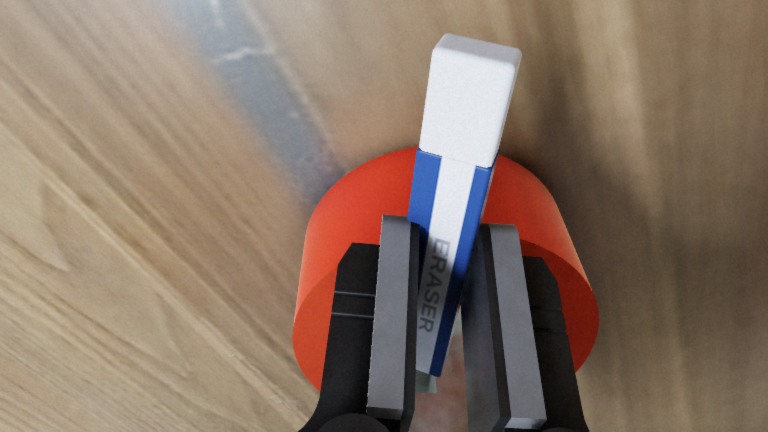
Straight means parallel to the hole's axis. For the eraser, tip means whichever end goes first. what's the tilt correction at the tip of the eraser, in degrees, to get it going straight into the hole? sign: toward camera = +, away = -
+2°
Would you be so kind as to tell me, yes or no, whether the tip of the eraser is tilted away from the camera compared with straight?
Yes
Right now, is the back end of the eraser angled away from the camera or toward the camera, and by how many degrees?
Toward the camera, 2 degrees
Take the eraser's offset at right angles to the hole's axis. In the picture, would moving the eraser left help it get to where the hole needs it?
Yes
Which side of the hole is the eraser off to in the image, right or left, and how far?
Right, 2 mm
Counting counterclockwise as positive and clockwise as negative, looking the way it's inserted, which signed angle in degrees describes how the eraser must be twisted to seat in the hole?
21°
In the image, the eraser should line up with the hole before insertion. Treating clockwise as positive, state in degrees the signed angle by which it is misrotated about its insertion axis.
+21°
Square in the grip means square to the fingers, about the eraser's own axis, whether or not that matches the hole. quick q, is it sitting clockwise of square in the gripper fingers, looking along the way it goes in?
yes
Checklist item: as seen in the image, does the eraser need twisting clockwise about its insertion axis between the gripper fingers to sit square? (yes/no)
No
